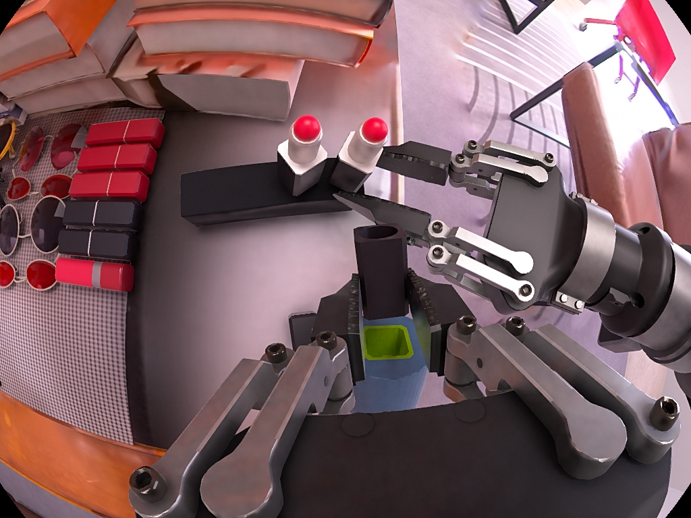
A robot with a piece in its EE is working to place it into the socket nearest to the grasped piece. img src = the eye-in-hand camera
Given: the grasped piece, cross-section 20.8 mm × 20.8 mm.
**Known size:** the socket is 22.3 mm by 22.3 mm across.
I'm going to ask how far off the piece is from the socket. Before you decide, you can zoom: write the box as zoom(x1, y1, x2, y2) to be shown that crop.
zoom(270, 220, 510, 460)
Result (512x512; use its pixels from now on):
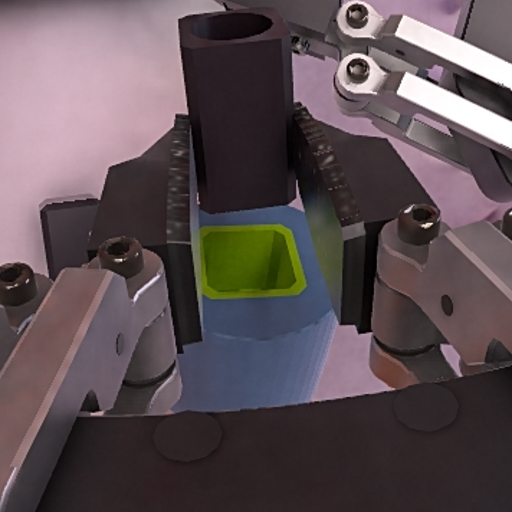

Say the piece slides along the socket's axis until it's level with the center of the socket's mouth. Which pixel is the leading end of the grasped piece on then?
[236, 271]

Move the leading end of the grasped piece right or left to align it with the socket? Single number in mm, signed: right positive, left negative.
2.6

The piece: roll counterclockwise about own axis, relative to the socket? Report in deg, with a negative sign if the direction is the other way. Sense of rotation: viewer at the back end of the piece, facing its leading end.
-1

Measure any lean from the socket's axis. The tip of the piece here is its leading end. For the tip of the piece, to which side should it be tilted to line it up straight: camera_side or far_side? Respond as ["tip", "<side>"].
["tip", "far_side"]

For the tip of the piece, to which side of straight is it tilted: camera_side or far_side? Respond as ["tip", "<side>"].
["tip", "camera_side"]

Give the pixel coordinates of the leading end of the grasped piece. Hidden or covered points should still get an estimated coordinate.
[244, 190]

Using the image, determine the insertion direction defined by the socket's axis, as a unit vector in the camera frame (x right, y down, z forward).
[0.00, 0.89, 0.46]

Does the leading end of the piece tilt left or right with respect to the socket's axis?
Right

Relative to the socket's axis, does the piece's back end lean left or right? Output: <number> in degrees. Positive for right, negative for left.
-8

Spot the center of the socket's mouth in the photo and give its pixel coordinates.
[247, 259]

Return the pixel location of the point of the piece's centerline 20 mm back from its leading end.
[238, 110]

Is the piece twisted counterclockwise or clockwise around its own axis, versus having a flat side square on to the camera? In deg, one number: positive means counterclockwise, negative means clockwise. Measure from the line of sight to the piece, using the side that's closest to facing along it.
4

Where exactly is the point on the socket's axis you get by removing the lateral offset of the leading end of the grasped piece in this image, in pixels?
[257, 178]

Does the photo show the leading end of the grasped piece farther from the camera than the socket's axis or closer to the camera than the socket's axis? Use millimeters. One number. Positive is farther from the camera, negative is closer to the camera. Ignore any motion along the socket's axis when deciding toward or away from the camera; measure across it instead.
-4.8

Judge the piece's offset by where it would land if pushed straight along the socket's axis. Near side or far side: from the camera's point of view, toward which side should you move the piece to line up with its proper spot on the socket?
Far side

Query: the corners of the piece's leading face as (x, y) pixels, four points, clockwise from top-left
[198, 172], [280, 162], [295, 209], [203, 220]

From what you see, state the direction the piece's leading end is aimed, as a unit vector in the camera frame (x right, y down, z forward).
[0.13, 0.91, 0.39]

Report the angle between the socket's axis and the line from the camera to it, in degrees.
46
